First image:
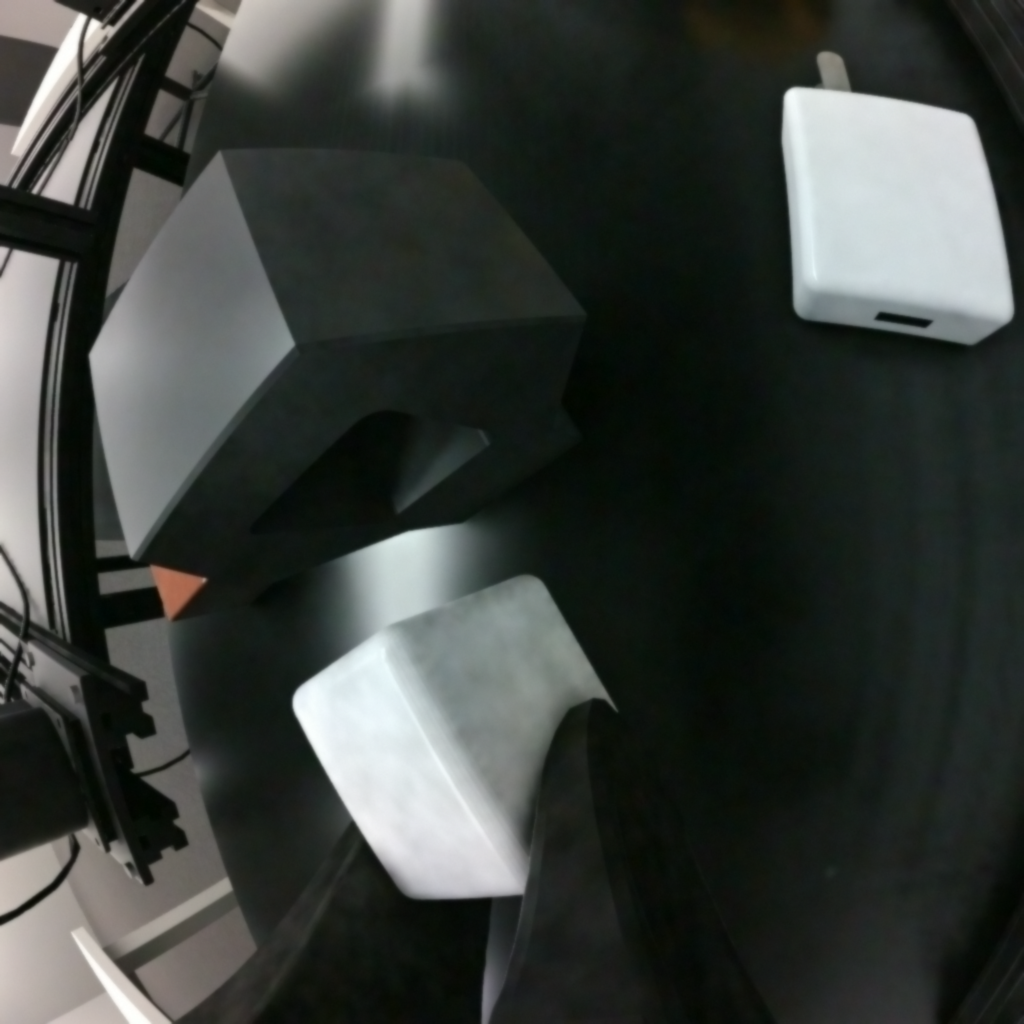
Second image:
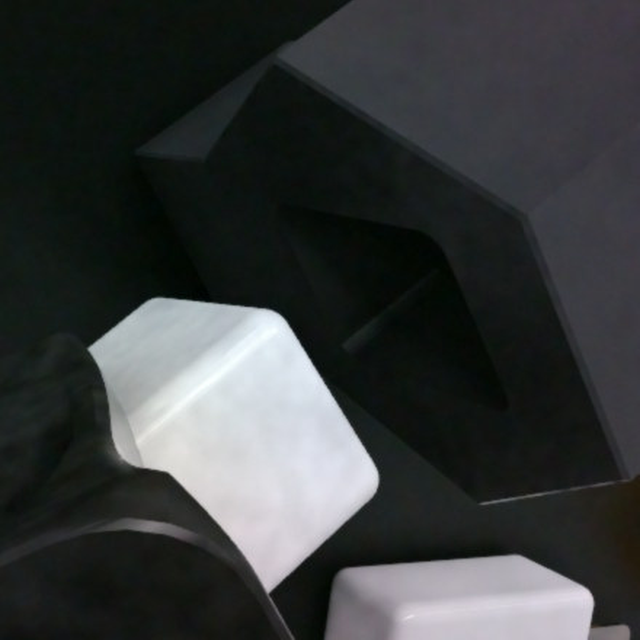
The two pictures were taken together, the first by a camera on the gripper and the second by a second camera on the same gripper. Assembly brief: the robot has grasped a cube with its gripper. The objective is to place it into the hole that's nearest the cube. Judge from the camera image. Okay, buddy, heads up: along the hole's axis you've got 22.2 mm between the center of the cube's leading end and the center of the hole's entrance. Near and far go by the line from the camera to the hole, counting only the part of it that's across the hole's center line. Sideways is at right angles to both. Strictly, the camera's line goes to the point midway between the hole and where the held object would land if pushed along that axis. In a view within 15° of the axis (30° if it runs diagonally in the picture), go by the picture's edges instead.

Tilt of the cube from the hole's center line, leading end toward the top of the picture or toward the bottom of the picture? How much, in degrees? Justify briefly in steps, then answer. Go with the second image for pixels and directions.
Leading end at (267, 379)
10 mm back along its center line: (210, 427)
If it were straight, that would be at (209, 426)
The difference has a component of 1.8 px toward the bottom of the picture
At about 8.05 px/mm, that's 1.8 / 8.05 = 0.2 mm
Its tail end leans asin(0.2 / 10) = 1° that way, so its leading end points toward the top of the picture
Answer: 1 degree up
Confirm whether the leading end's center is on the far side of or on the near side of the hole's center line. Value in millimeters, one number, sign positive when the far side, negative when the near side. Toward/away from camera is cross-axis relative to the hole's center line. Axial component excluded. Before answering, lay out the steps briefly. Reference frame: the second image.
The second image: leading end at (267, 379), hole at (385, 302)
The first image: leading end at (413, 629), hole at (381, 479)
Let g be the gap along the axis, d the offset away from the second image's camera, and s the offset downward in the second image
s ≈ -2.0 mm
In the second image it looks 17.5 mm out along the axis: 0.9 g + 0.44 d = 17.5
In the first image it looks -6.0 mm across the axis (right is positive): 0.91 d + 0.41 s = -6.0
Solving: g = 22.2 mm, d = -5.7 mm
Answer: -5.7
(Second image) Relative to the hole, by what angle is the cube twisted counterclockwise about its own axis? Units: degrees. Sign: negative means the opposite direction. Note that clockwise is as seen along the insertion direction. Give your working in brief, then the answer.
Across its leading end, its midline runs from (214, 295) to (317, 459)
Matched to the hole, that would run from (223, 297) to (308, 455)
So it's rolled about 9° counterclockwise
Answer: 9
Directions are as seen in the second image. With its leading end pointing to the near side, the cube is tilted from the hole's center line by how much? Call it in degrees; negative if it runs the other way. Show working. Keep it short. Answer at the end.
If it were straight, the cube would be seen about 71° from end-on
It's seen about 70° from end-on
Its tail end leans 71 - 70 = 1° to the near side, so its leading end points to the far side
Answer: -1
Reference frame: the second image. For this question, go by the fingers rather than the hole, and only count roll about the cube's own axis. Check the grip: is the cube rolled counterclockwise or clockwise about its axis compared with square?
Counterclockwise
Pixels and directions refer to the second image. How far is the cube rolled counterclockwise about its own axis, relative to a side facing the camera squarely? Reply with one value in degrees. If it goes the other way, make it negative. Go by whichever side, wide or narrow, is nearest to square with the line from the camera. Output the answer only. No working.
-24
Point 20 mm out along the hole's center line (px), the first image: (442, 597)
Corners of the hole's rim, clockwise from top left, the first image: (240, 536), (373, 406), (502, 435), (386, 522)
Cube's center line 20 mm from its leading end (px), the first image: (482, 752)
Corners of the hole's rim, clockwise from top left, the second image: (269, 200), (436, 234), (515, 417), (345, 356)
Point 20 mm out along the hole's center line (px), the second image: (278, 390)
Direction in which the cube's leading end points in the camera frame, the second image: [0.76, -0.59, 0.28]
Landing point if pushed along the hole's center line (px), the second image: (389, 279)
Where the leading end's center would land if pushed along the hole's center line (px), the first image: (346, 497)
